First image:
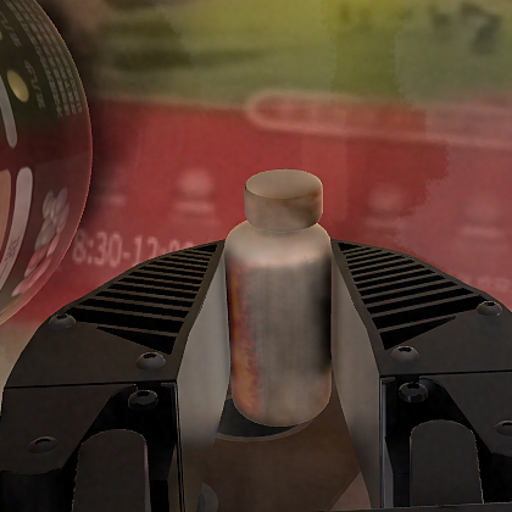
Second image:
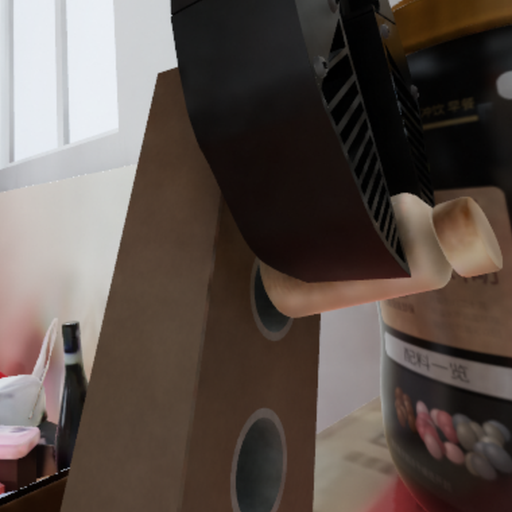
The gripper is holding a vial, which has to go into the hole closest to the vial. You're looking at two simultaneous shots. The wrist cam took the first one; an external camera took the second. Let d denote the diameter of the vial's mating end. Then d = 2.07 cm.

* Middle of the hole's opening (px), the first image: (254, 414)
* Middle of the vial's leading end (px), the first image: (281, 398)
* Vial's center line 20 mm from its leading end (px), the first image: (279, 315)
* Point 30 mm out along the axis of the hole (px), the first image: (251, 278)
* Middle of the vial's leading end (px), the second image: (280, 277)
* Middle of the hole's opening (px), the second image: (275, 290)
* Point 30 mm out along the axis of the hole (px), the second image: (388, 296)
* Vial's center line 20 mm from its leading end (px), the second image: (351, 258)
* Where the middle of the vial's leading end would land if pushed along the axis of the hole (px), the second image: (262, 276)
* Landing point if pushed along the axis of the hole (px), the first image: (282, 424)

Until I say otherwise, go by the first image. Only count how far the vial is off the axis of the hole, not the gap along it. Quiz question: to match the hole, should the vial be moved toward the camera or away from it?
Away from it

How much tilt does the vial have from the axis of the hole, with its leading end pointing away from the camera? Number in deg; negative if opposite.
14.4

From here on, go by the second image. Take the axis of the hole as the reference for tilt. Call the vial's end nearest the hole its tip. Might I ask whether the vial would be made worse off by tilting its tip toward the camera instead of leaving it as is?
No

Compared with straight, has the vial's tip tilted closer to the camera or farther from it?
Farther from the camera.

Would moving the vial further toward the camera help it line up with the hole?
No

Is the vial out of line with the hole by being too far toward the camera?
Yes
